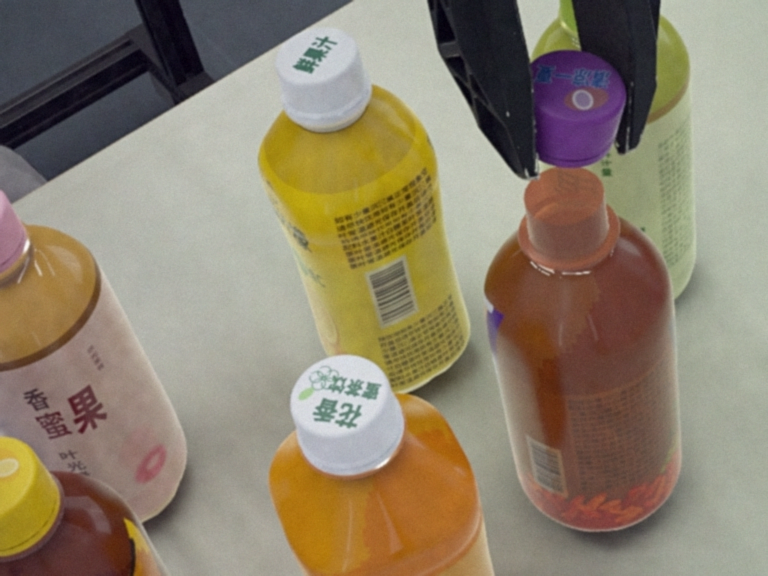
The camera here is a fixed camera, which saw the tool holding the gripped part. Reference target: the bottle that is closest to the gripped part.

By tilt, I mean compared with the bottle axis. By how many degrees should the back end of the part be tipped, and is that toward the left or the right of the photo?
15°, toward the left.

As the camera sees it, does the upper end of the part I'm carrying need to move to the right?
No

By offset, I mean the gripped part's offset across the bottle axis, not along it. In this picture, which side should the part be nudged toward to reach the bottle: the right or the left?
It should be nudged toward the left.

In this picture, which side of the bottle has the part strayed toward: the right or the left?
It has strayed toward the right.

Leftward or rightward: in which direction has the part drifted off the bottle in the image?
Rightward

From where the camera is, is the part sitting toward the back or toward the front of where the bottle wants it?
front

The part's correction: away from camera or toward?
Away from the camera.

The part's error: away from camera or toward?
Toward the camera.

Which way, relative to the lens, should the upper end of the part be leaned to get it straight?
Away from the lens
